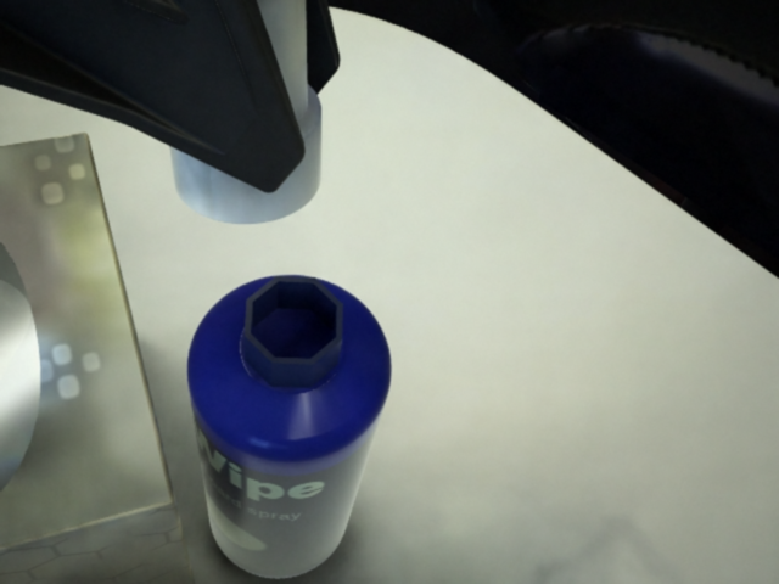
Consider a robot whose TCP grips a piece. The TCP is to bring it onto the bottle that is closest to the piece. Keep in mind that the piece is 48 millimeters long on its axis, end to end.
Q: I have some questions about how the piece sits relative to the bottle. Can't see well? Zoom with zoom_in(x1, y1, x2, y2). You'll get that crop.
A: zoom_in(80, 90, 440, 450)
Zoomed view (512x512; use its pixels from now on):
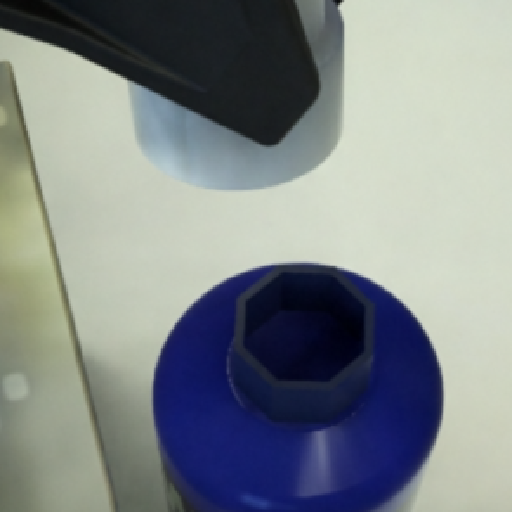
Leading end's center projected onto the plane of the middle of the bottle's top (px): x=241, y=255

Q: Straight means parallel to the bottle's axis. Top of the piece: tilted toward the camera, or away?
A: Away

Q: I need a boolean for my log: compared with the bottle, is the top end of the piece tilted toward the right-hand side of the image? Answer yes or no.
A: no

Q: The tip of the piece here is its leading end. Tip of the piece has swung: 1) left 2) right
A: 2

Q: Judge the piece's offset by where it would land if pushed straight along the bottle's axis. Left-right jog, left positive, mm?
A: -10 mm

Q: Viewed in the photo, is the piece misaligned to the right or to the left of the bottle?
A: Left

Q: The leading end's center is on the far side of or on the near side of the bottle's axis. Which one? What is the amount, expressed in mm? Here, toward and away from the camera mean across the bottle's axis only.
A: 13 mm to the far side
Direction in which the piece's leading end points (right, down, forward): [-0.06, 0.70, 0.71]
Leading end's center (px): x=239, y=124
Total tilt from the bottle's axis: 17 degrees
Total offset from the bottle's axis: 16 mm
